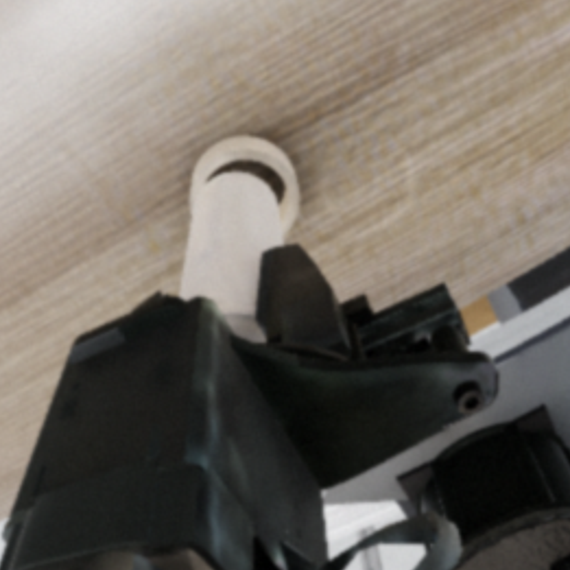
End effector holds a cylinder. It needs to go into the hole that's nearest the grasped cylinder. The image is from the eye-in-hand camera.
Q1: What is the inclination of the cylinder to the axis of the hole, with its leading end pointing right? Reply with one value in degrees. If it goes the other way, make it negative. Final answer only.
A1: 1
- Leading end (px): (236, 211)
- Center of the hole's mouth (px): (244, 201)
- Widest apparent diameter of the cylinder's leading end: 85 px
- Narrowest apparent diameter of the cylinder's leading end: 78 px
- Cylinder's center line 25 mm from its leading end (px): (235, 241)
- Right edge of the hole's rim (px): (289, 199)
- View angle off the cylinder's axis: 23°
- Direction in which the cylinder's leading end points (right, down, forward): [0.07, -0.43, 0.90]
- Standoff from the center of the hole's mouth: 14.6 mm
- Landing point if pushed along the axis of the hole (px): (235, 195)
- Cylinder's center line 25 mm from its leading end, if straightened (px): (236, 243)
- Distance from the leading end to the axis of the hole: 4.2 mm
